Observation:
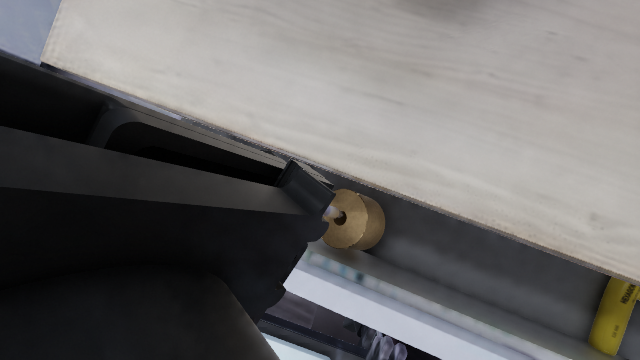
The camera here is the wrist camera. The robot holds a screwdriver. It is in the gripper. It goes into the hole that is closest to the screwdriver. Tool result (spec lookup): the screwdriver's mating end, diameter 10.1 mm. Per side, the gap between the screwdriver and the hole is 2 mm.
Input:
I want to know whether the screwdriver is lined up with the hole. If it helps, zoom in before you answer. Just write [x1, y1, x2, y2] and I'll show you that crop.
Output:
[290, 160, 390, 260]
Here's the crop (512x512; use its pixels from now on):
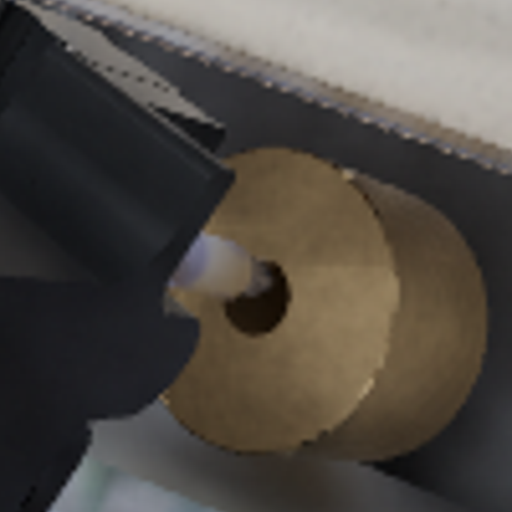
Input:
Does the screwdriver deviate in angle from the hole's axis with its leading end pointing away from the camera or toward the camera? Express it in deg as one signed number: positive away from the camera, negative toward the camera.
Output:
0
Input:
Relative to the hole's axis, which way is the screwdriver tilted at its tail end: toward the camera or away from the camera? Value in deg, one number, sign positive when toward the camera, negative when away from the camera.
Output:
0
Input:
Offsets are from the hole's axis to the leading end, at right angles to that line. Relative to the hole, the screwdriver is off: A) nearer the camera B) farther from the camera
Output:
A
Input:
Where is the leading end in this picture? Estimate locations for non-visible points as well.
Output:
(268, 281)
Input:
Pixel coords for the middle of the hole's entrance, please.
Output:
(256, 296)
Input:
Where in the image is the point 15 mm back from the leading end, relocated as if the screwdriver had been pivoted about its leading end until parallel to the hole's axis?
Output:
(222, 269)
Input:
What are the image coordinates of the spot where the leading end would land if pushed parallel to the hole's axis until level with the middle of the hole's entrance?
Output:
(270, 281)
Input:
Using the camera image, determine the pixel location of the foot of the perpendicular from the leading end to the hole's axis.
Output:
(254, 296)
